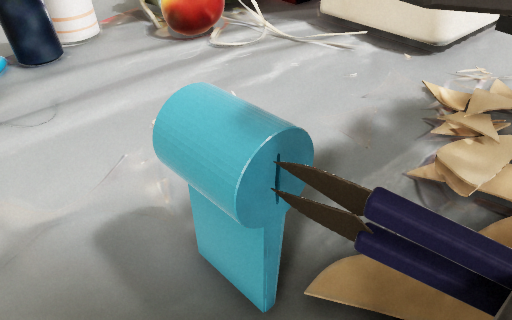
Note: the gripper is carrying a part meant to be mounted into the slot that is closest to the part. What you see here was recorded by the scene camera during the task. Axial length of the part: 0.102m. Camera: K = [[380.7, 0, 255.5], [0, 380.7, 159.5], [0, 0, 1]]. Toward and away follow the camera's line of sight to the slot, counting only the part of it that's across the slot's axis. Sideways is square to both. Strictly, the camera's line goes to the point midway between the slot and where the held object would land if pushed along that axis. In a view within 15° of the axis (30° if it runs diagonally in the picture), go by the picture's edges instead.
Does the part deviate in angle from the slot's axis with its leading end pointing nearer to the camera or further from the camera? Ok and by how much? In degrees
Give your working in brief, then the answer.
If it were straight, the part would be seen about 57° from end-on
It's seen about 67° from end-on
Its tail end leans 67 - 57 = 10° further from the camera, so its leading end points nearer to the camera
Answer: 10 deg nearer

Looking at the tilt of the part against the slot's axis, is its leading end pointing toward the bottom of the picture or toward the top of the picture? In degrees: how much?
6 deg down

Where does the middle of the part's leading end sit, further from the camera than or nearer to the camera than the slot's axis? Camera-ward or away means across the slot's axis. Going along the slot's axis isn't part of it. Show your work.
Leading end at (271, 174), slot at (277, 180)
Gap along the axis ≈ 2.3 mm
Pushed straight in, it lands at (266, 171)
Its miss has a component of 14.0 px nearer to the camera
Scale that way ≈ 1.59 px/mm
Offset = 14.0 / 1.59 = 8.8 mm
Answer: Nearer

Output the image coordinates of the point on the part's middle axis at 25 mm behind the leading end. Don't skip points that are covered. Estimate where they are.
(340, 208)

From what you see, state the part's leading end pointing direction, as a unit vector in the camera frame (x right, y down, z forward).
[-0.82, -0.38, 0.43]
